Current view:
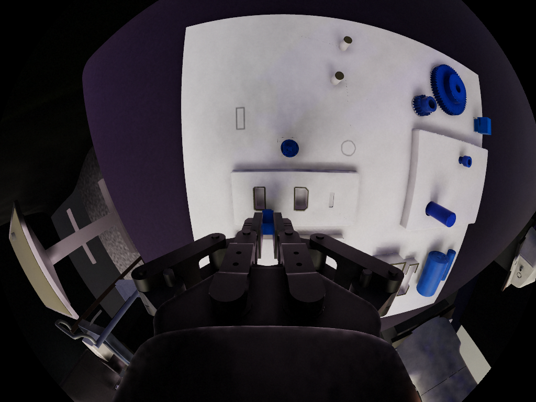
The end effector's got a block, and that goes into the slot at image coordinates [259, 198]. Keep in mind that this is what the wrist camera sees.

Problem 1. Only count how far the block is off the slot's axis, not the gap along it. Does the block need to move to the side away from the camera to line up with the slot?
No
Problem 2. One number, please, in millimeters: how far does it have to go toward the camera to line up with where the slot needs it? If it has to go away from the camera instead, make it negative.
+15 mm
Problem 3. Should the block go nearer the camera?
Yes
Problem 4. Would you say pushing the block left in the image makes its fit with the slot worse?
No
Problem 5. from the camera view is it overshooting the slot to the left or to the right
to the right
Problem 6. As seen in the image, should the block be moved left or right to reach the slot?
Left
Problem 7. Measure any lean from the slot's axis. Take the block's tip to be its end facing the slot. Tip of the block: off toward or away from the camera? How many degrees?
Away, 5°
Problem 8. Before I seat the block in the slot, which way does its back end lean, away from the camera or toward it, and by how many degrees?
Toward the camera, by 5 degrees.
